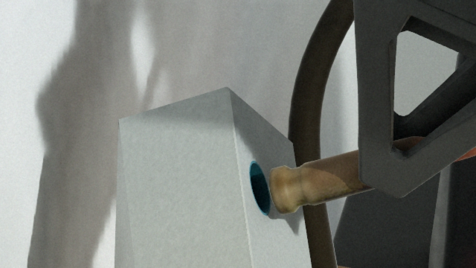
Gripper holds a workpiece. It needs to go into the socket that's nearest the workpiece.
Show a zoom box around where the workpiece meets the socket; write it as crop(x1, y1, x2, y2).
crop(190, 88, 370, 268)
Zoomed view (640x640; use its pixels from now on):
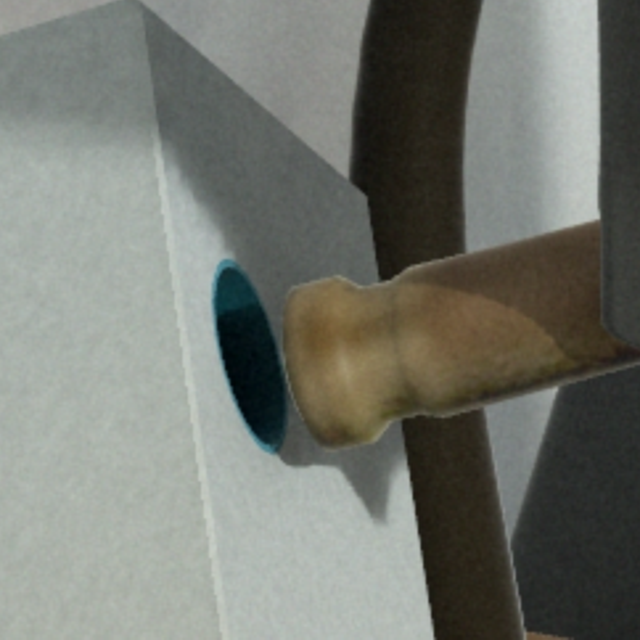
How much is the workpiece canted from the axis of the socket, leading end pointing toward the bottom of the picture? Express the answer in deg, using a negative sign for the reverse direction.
-1
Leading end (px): (301, 371)
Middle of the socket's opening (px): (250, 356)
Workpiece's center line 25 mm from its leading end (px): (565, 303)
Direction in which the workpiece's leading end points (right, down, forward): [-0.91, 0.25, 0.32]
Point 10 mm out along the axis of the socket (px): (353, 327)
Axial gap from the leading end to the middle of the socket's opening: 3.9 mm
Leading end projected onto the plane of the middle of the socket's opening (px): (262, 382)
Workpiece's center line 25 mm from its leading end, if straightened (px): (563, 298)
